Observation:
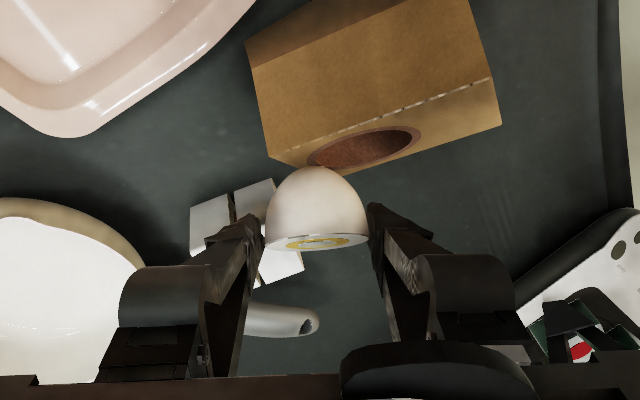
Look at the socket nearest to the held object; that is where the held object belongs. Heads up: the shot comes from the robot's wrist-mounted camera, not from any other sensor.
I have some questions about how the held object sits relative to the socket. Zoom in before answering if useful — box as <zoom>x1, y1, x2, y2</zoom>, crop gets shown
<zoom>140, 0, 500, 360</zoom>
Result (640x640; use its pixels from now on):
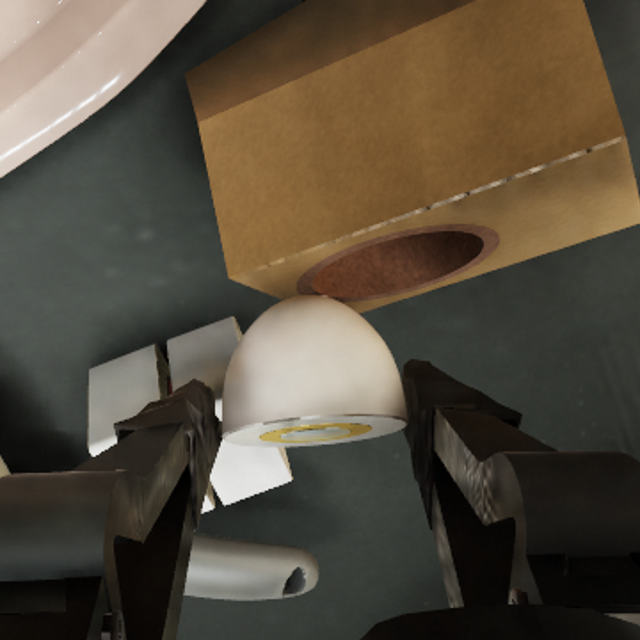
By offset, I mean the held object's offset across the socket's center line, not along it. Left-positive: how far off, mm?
21 mm
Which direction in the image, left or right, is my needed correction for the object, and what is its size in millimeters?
Right, 21 mm
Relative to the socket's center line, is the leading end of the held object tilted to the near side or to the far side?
far side
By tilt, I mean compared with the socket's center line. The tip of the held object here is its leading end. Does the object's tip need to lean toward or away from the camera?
It needs to lean toward the camera.
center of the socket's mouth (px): (397, 267)
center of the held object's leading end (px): (304, 298)
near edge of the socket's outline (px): (396, 238)
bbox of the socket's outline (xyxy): [312, 231, 484, 297]
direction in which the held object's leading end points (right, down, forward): [-0.08, -0.97, 0.23]
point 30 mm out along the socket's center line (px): (429, 398)
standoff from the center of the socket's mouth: 3 mm
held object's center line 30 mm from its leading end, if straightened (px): (333, 432)
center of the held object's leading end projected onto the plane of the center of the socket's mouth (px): (302, 286)
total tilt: 7 deg
